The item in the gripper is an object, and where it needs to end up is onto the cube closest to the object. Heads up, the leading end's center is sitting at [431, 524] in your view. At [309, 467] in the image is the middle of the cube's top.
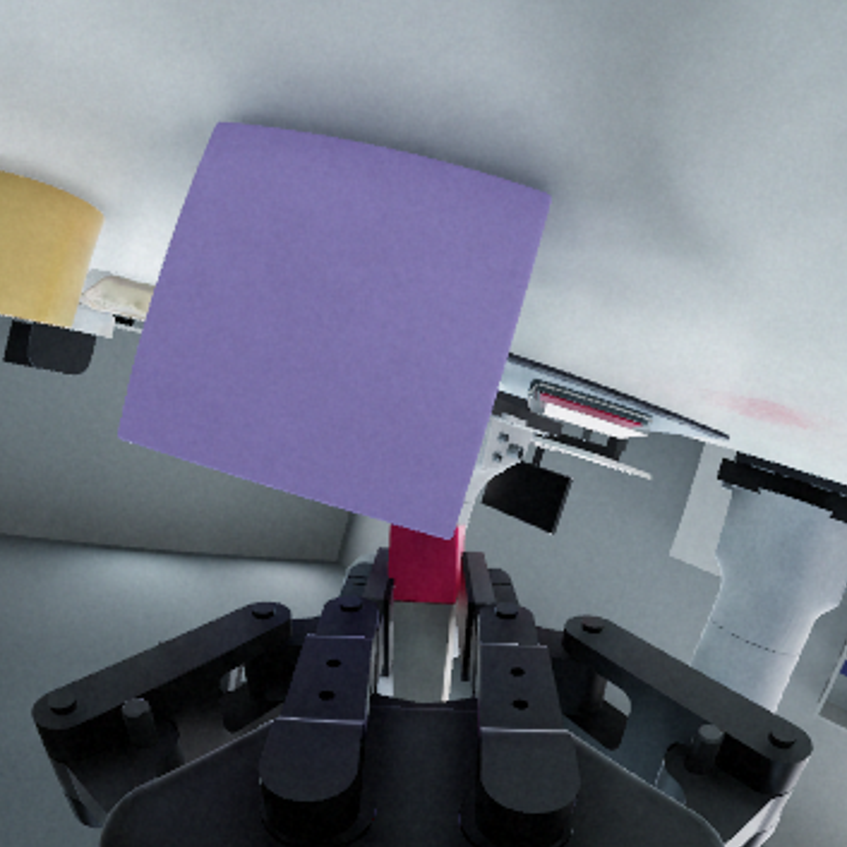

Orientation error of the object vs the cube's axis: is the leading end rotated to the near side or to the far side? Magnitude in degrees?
Far side, 12 deg

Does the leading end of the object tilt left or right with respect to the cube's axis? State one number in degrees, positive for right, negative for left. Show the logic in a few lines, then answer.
Leading end at [431, 524]
50 mm back along its center line: [424, 693]
If it were straight, that would be at [384, 675]
The difference has a component of 38.7 px right
At about 3.3 px/mm, that's 38.7 / 3.3 = 11.7 mm
Its tail end leans asin(11.7 / 50) = 14° that way, so its leading end points left
Final answer: -14

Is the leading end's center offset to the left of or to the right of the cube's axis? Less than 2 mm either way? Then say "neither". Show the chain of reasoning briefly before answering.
Leading end at [431, 524], cube at [309, 467]
Gap along the axis ≈ 9.3 mm
Pushed straight on, it lands at [440, 493]
Its miss has a component of 132.9 px right
Scale that way ≈ 3.86 px/mm
Offset = 132.9 / 3.86 = 34.4 mm
Final answer: Right

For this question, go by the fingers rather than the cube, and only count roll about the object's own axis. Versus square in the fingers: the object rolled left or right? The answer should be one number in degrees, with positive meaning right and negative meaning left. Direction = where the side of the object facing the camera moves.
-6

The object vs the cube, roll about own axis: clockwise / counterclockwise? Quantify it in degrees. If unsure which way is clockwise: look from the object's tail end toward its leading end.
Counterclockwise, 9 deg
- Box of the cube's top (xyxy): [113, 426, 452, 542]
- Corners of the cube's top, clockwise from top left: [113, 438], [233, 426], [438, 486], [452, 542]
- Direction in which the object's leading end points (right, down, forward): [0.04, -1.00, 0.07]
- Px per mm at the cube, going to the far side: 0.8
